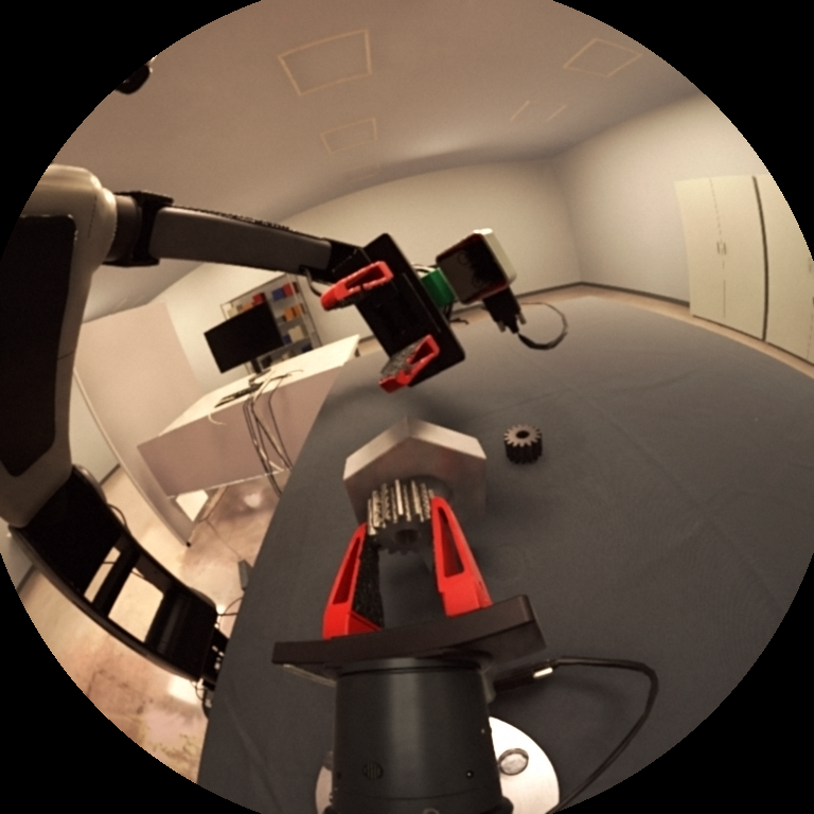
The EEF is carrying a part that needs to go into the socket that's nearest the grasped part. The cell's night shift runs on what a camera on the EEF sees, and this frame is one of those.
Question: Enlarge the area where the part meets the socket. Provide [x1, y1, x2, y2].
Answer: [300, 400, 510, 610]
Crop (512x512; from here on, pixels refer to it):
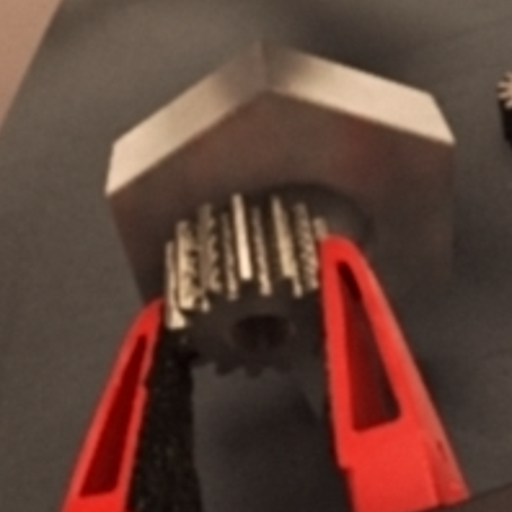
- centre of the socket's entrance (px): (292, 247)
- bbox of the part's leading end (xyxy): [165, 192, 332, 298]
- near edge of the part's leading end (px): (240, 192)
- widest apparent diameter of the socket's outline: 170 px
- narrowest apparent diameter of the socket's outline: 121 px
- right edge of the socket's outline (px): (377, 235)
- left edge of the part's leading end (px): (165, 260)
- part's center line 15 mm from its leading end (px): (255, 297)
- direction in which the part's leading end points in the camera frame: [-0.10, -0.52, 0.85]
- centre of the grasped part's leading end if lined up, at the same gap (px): (293, 257)
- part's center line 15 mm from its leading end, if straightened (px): (252, 293)
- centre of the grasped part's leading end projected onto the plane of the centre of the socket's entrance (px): (248, 239)
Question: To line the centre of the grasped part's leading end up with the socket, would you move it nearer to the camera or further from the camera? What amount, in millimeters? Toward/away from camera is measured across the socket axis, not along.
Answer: 4.4 mm further
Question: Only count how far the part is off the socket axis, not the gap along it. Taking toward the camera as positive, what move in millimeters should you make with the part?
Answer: -4.4 mm
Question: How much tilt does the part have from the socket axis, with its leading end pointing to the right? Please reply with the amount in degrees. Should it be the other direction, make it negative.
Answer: -2
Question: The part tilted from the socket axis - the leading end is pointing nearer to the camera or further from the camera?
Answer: nearer
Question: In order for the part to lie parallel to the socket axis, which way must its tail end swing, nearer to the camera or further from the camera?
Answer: nearer
